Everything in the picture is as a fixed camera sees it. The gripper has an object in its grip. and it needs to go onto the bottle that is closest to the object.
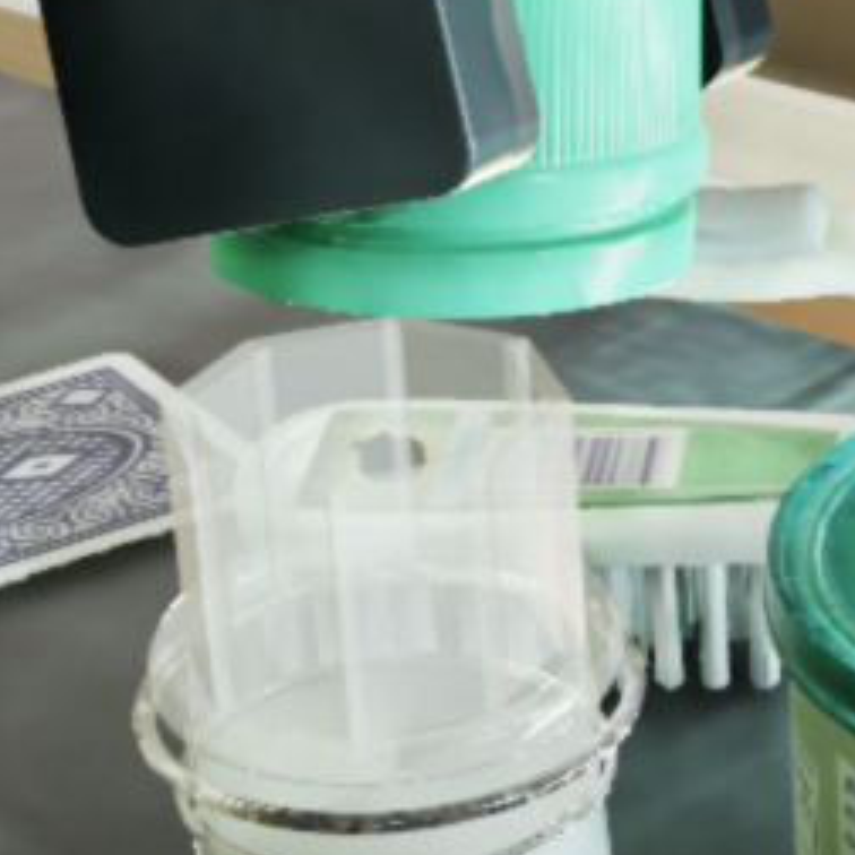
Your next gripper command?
Tilt the object's top 4 deg left and 9 deg closer to the camera, pivoting on its lower end. Shift the object 5.1 mm left and 5.7 mm closer to the camera. Then guide it straight on.
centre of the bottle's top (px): [364, 400]
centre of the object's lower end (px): [451, 258]
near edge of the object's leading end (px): [463, 320]
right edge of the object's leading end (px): [692, 256]
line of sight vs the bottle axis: 65 deg
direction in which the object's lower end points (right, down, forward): [0.00, 0.97, 0.23]
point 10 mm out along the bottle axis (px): [347, 218]
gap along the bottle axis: 4.9 mm
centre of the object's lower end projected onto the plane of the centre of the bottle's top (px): [458, 345]
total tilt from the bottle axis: 10 deg
